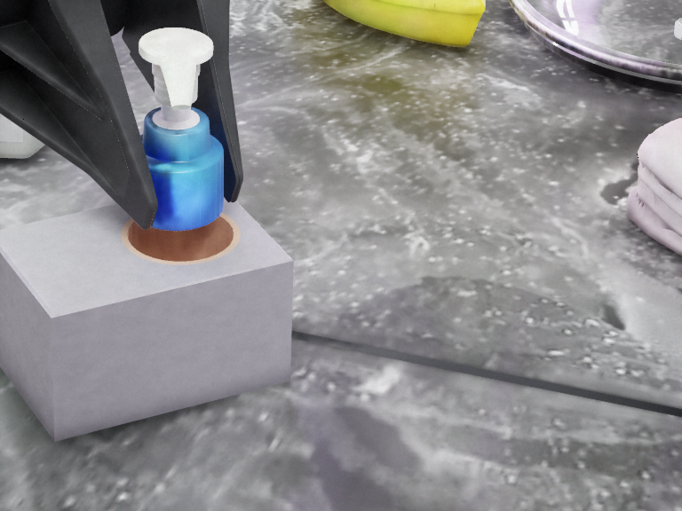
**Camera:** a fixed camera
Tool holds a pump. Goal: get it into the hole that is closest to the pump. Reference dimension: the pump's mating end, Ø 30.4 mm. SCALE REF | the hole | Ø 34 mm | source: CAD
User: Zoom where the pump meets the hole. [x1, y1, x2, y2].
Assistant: [20, 0, 370, 350]
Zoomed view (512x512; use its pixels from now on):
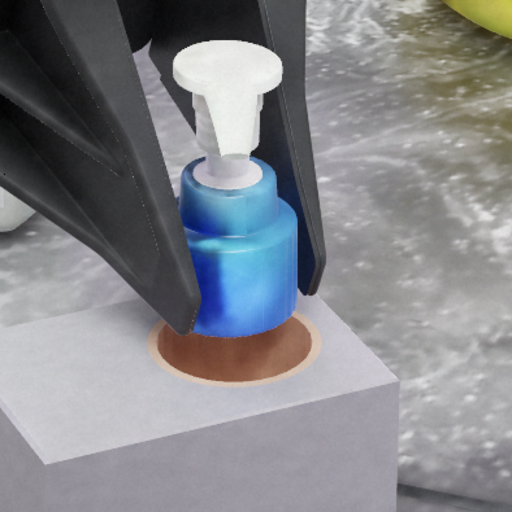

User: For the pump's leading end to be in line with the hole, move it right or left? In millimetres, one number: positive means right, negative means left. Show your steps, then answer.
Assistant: Leading end at (227, 304), hole at (234, 341)
Gap along the axis ≈ 8.1 mm
Pushed straight in, it lands at (227, 336)
Its miss has a component of 7.0 px left
Scale that way ≈ 4.61 px/mm
Offset = 7.0 / 4.61 = 1.5 mm
=> 1.5

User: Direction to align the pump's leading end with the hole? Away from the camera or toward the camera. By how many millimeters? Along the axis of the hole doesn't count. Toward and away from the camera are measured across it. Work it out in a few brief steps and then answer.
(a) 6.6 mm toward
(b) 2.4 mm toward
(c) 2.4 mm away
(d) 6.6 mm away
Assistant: Leading end at (227, 304), hole at (234, 341)
Gap along the axis ≈ 8.1 mm
Pushed straight in, it lands at (227, 336)
Its miss has a component of 5.6 px away from the camera
Scale that way ≈ 2.31 px/mm
Offset = 5.6 / 2.31 = 2.4 mm
=> b

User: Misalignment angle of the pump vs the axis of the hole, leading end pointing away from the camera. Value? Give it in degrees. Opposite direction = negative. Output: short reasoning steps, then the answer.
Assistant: If it were straight, the pump would be seen about 60° from end-on
It's seen about 60° from end-on
Its upper end leans 60 - 60 = 0°
=> 0

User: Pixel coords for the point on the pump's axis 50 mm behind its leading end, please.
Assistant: (228, 97)

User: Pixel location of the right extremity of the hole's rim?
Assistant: (313, 342)

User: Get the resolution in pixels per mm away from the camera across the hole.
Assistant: 2.3

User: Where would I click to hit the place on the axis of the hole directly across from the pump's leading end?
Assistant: (234, 309)
